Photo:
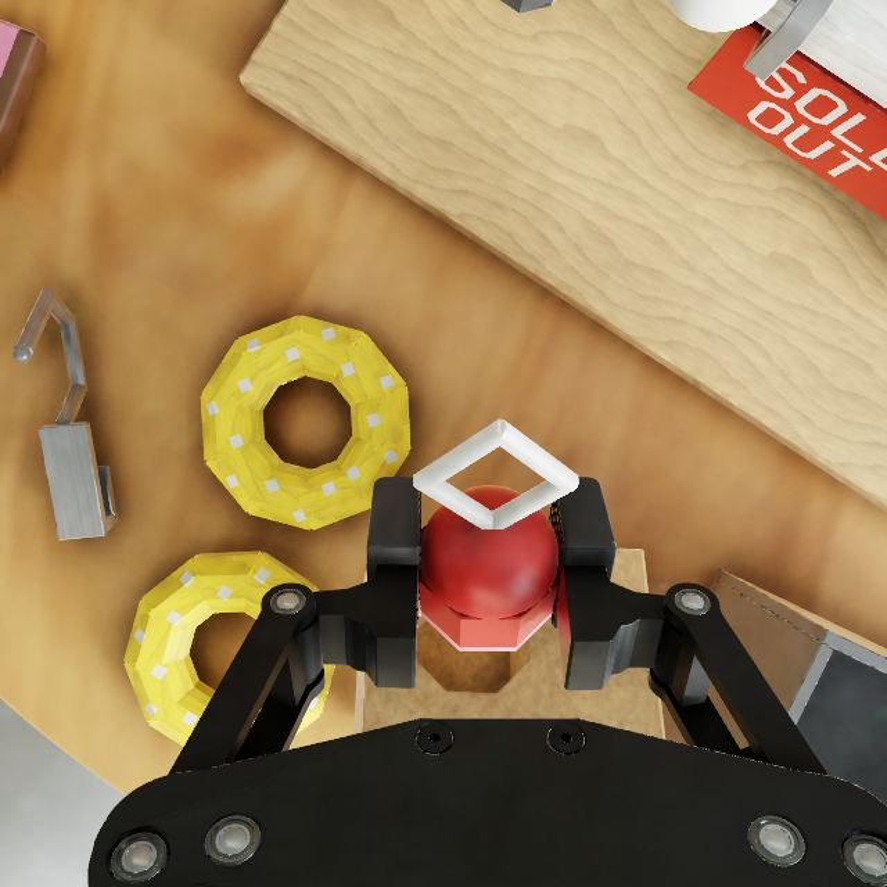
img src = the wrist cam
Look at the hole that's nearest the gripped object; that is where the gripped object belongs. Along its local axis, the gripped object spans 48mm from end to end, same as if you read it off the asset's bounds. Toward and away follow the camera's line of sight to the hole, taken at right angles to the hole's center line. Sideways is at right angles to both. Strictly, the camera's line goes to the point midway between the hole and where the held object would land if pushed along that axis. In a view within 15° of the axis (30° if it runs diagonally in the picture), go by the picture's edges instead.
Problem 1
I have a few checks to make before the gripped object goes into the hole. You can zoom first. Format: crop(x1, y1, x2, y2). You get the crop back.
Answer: crop(290, 330, 770, 810)
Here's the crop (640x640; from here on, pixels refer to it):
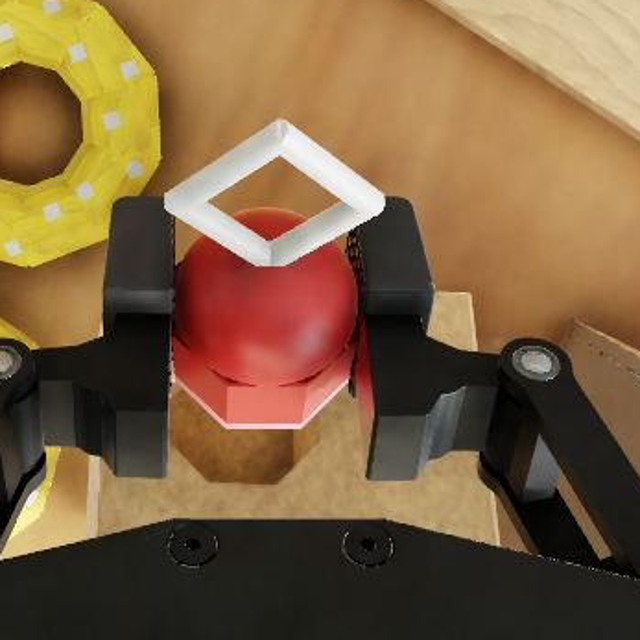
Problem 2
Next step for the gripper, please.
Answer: Swing the gripped object's rear end 7.5° right, pivoting on its leading end. Shift the gripped object 2.6 mm away from the camera. Then slide it straight in.
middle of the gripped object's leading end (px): (261, 348)
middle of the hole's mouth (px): (240, 405)
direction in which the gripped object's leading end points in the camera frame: [0.00, 0.56, 0.83]
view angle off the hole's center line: 23.3°
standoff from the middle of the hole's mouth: 25.2 mm
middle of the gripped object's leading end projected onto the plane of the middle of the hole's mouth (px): (231, 419)
